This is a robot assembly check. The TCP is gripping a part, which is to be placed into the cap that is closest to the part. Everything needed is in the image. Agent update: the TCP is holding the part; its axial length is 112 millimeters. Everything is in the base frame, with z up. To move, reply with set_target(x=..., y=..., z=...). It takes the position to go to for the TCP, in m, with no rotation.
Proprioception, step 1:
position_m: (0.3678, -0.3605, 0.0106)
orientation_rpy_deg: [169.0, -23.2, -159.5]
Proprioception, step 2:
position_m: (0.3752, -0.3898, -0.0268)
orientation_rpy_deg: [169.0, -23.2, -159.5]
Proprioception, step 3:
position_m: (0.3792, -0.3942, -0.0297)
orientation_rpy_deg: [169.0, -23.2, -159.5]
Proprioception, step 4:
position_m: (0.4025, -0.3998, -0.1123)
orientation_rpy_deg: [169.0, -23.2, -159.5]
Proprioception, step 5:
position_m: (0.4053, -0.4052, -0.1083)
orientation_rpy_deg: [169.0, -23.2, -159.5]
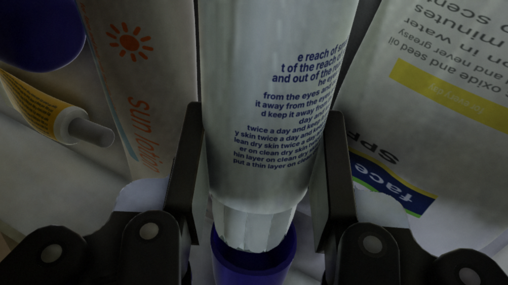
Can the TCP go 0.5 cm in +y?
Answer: set_target(x=0.4053, y=-0.4002, z=-0.1083)
